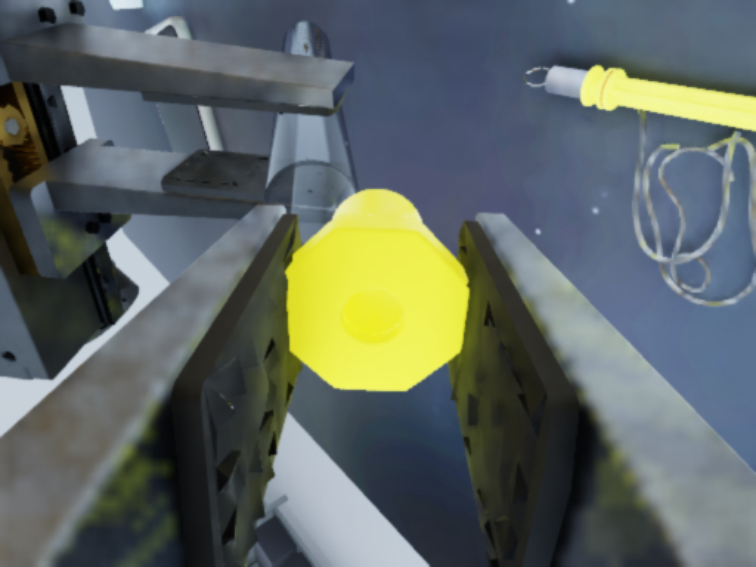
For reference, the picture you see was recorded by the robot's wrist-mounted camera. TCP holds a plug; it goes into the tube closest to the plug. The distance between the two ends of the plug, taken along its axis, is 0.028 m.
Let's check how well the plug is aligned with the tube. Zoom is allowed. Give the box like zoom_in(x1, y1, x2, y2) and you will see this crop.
zoom_in(200, 100, 540, 440)
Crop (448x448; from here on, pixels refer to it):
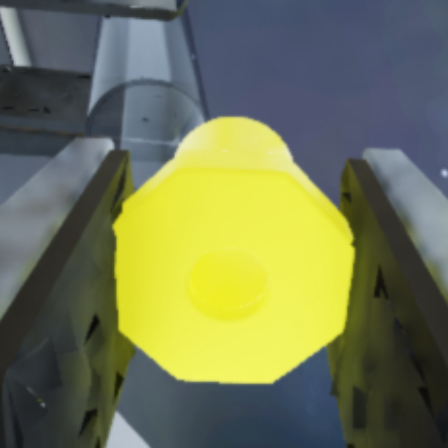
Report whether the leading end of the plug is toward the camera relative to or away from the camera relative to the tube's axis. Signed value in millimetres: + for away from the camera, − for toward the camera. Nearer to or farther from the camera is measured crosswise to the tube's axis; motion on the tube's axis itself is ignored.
-0.9
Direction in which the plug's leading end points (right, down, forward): [0.01, -0.45, 0.89]
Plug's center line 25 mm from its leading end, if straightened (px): [261, 298]
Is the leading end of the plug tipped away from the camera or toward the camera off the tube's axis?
Away
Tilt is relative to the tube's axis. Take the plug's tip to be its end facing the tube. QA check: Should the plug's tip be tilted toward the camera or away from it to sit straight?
The tip should be tilted 9° toward the camera.
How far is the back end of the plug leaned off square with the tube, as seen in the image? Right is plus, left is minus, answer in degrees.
-7°
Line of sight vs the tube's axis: 27 deg
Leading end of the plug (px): [233, 175]
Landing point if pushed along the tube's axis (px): [221, 125]
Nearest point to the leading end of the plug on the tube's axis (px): [151, 192]
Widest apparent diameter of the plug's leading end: 123 px
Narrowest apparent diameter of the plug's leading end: 115 px
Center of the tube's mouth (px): [149, 140]
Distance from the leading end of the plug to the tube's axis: 10.9 mm
